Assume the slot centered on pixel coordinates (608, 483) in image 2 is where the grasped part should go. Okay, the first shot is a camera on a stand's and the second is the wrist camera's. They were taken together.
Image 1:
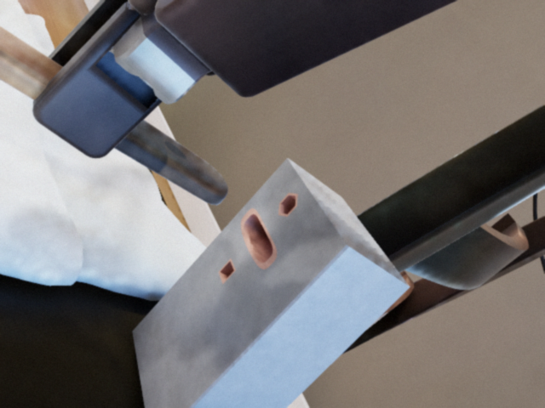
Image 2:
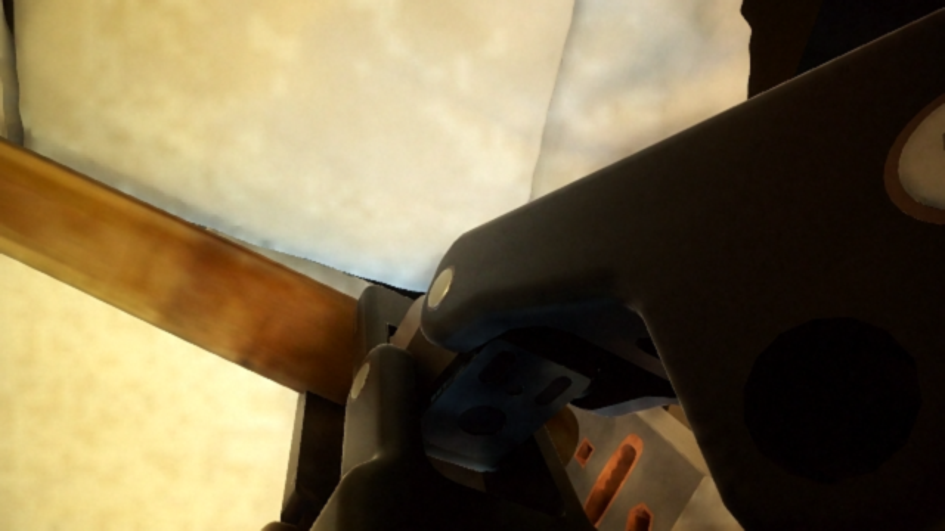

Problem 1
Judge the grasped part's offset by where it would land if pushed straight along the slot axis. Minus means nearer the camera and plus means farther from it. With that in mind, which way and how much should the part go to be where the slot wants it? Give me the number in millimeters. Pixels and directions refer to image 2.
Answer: +7 mm
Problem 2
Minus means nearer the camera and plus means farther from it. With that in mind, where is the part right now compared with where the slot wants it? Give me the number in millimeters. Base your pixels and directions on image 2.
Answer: -7 mm
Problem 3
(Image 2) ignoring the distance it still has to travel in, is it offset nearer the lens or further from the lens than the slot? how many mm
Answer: nearer the lens, 7 mm
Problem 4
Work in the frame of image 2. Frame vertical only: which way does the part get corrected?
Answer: Toward the bottom
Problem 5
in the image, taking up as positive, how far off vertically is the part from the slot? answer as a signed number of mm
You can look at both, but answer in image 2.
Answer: +2 mm
